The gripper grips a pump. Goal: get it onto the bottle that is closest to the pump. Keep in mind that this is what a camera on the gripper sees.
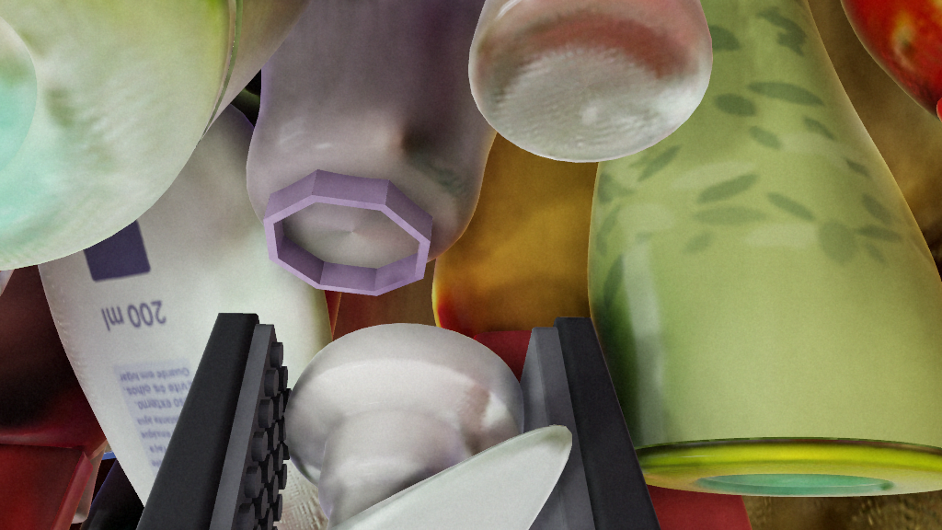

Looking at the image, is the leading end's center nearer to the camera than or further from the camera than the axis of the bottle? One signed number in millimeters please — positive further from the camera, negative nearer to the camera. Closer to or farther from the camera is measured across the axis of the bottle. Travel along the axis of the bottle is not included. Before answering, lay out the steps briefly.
Leading end at (411, 404), bottle at (347, 250)
Gap along the axis ≈ 23.3 mm
Pushed straight on, it lands at (425, 265)
Its miss has a component of 4.4 px further from the camera
Scale that way ≈ 3.65 px/mm
Offset = 4.4 / 3.65 = 1.2 mm
Answer: 1.2

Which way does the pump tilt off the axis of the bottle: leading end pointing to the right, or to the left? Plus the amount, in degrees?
2 degrees right

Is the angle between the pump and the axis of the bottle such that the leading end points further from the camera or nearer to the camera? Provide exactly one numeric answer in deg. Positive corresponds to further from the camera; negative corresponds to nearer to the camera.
20
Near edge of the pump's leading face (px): (429, 319)
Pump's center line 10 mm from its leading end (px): (405, 463)
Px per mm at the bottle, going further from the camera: 3.7
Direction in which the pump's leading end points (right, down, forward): [0.01, -0.58, 0.82]
